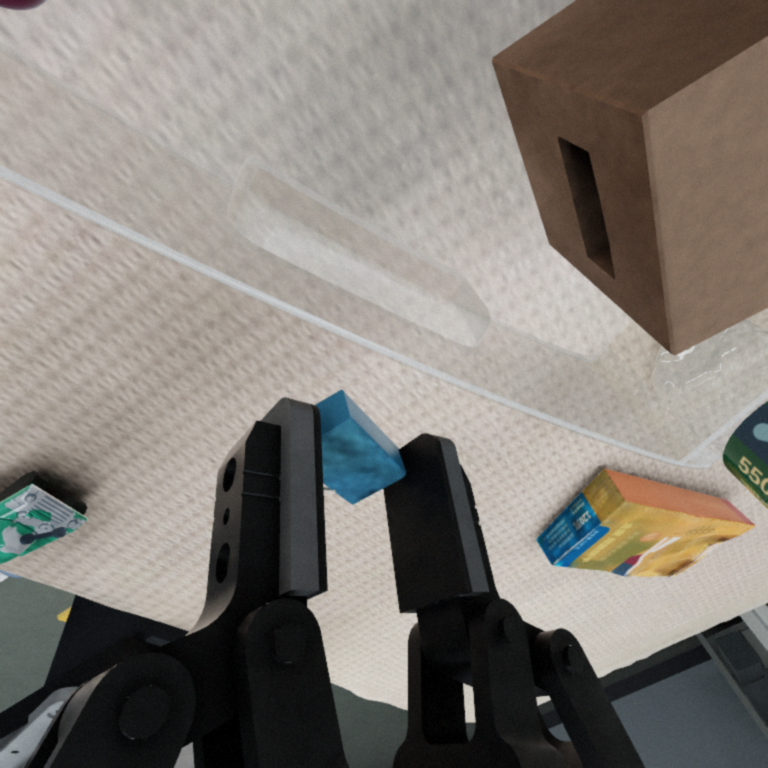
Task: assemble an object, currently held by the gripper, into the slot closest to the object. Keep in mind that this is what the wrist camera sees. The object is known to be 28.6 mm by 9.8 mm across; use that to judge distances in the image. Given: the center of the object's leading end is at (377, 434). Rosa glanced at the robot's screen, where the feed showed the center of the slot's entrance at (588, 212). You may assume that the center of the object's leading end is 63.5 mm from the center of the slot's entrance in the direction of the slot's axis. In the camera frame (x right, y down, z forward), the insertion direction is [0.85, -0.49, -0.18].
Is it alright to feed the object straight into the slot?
Not yet. Roll the object 4° anticlockwise, as seen from its rear end. Move the object 19.5 mm toward the top of the picture and 1.5 mm nearer to the camera. Then guide it straight in.

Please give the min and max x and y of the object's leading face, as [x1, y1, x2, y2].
[342, 388, 408, 475]

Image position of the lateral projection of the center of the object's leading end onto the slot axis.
(335, 363)

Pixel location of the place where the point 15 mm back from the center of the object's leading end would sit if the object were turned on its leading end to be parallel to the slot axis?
(324, 463)

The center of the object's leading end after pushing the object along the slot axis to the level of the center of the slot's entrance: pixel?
(632, 294)
